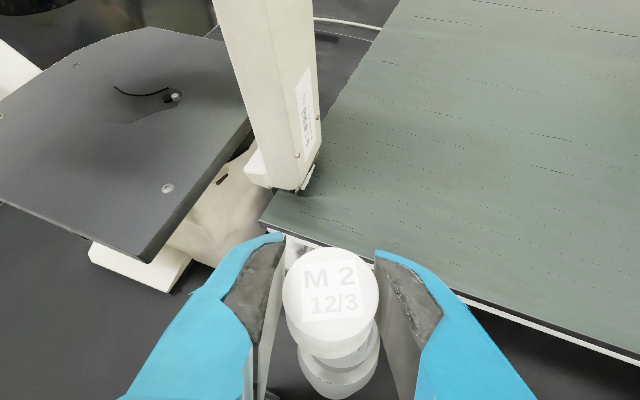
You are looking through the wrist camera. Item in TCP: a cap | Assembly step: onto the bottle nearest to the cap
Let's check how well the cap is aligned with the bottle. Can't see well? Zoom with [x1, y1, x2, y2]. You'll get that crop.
[260, 240, 420, 400]
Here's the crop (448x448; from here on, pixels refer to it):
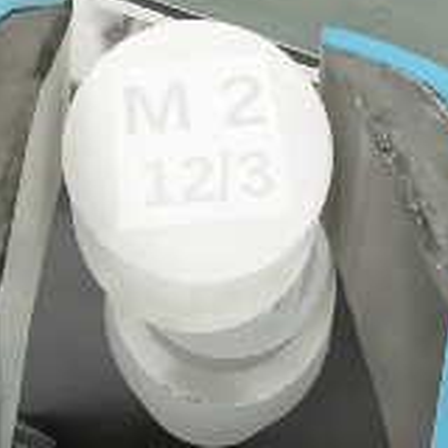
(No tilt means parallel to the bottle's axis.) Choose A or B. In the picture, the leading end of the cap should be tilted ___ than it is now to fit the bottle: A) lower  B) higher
B
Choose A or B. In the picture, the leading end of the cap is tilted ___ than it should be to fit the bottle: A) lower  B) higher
A
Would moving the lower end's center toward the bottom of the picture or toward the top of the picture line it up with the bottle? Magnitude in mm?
6.2 mm down
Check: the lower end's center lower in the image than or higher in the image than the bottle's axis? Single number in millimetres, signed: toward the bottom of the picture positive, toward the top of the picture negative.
-6.2
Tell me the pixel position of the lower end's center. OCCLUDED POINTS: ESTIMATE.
(194, 197)
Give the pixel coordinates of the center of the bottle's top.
(225, 242)
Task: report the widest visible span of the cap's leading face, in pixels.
248
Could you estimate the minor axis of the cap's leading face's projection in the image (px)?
241
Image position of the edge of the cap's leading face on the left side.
(73, 198)
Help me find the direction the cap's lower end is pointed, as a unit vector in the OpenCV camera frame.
[0.01, 0.62, 0.78]
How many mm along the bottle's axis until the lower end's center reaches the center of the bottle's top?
Can't tell exactly when looking along the axis: about 0 to 15 mm. A side view would help.
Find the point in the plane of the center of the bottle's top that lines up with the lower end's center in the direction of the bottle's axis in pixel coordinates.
(194, 204)
